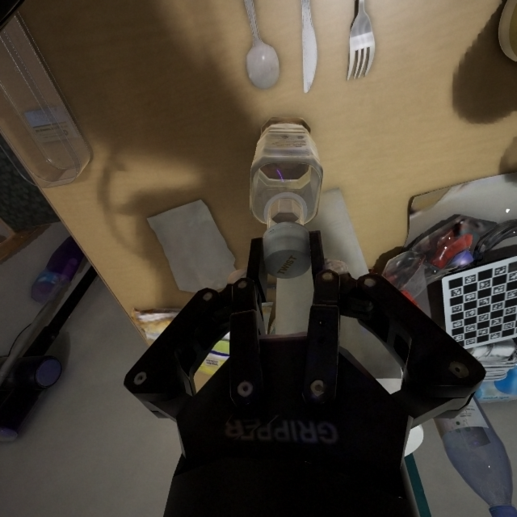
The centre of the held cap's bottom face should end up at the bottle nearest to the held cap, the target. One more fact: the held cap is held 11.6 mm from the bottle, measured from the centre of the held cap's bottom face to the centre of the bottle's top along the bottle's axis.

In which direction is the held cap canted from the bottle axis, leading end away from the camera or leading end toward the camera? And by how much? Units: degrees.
14° toward

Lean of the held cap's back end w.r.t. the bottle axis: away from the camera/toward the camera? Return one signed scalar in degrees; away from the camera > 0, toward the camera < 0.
14

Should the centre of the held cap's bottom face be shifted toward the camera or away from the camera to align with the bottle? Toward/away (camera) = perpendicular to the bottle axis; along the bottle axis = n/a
Toward

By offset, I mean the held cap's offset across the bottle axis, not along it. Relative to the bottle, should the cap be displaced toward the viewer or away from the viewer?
Toward the viewer
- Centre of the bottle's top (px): x=285, y=227
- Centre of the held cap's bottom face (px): x=286, y=239
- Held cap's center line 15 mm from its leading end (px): x=286, y=256
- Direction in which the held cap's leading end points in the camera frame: [0.03, -0.77, 0.64]
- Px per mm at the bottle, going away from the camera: 1.3
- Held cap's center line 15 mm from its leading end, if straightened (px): x=286, y=252
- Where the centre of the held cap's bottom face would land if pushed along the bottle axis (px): x=286, y=230
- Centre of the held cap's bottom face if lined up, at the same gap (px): x=285, y=236
